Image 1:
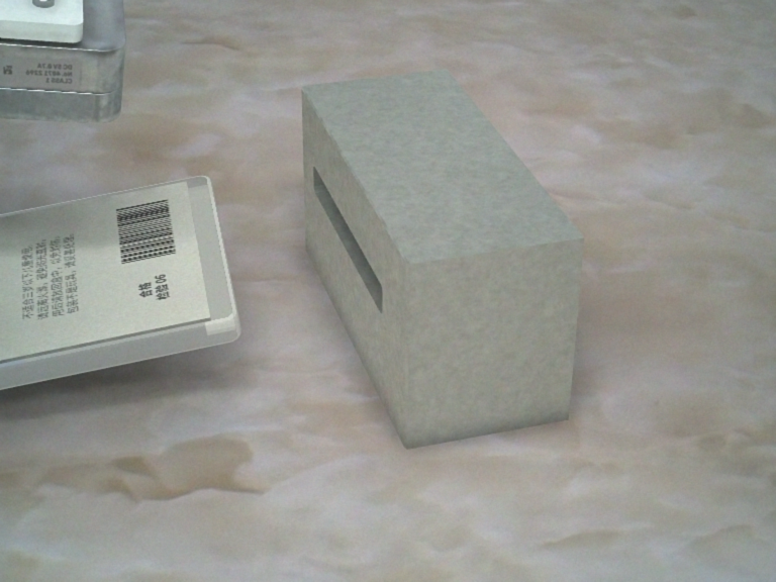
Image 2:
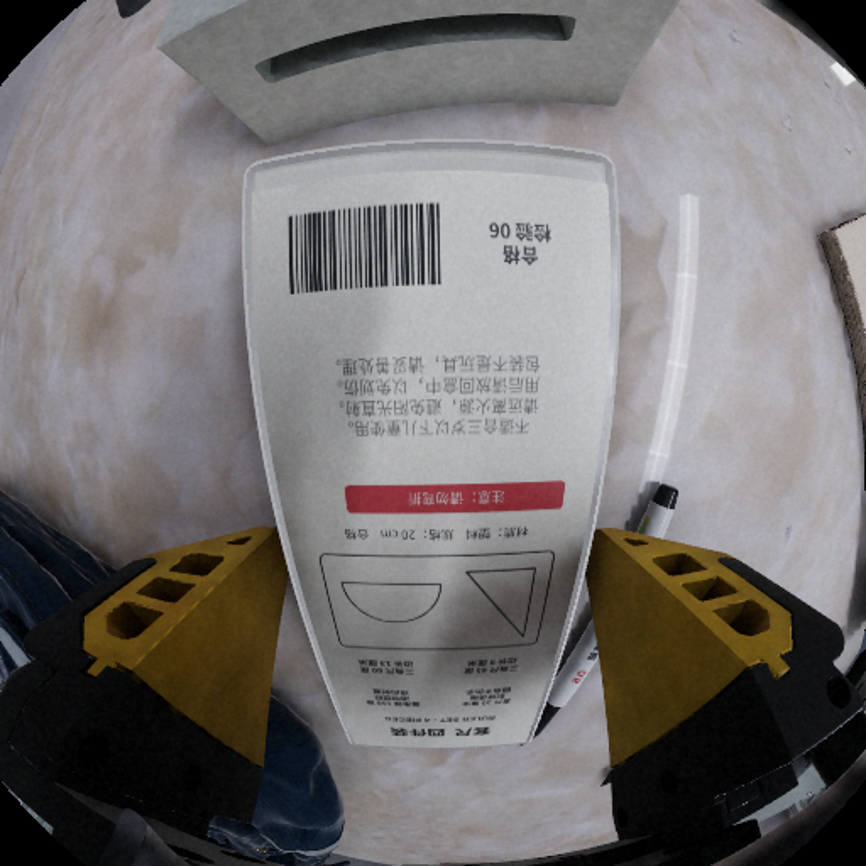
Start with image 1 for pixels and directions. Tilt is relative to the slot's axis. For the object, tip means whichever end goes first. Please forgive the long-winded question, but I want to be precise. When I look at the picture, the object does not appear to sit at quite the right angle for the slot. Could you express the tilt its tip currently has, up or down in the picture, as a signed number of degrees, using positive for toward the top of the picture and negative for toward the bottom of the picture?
+3°
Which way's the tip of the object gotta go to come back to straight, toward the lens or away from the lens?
Away
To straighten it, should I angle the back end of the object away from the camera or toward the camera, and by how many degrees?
Toward the camera, 9 degrees
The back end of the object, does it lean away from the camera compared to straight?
Yes
